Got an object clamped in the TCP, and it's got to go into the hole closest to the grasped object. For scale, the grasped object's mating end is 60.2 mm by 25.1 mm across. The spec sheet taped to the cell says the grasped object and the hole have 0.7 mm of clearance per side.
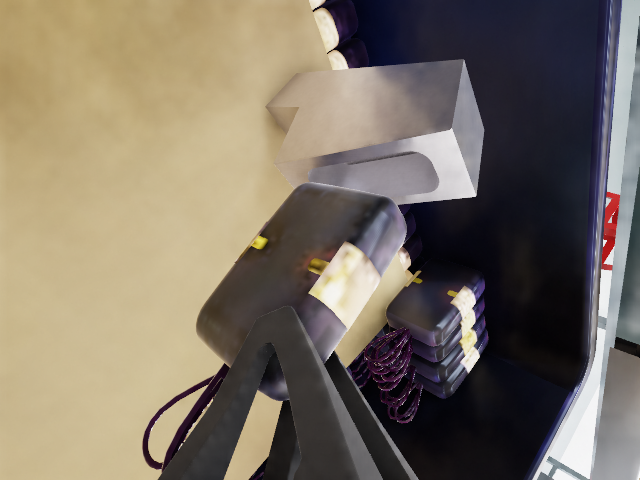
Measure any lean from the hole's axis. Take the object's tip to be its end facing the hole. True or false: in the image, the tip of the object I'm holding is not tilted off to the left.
True
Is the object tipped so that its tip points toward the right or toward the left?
Its tip points toward the right.
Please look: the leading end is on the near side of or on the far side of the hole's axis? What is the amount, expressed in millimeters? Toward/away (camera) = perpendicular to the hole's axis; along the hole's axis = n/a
0.8 mm to the near side
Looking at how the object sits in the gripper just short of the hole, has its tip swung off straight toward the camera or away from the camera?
Its tip has swung 9.7° toward the camera.
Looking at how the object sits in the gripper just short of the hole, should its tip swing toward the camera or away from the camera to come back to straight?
Its tip should swing 9.7° away from the camera.
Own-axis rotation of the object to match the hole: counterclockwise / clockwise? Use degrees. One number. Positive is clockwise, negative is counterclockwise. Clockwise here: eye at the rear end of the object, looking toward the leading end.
+0.8
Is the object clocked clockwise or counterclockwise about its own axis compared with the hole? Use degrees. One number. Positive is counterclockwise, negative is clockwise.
+0.8
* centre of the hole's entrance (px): (369, 180)
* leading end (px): (355, 198)
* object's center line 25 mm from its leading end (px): (324, 241)
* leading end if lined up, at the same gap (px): (363, 201)
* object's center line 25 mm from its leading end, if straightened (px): (341, 245)
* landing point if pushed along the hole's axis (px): (361, 177)
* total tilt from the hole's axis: 19.5°
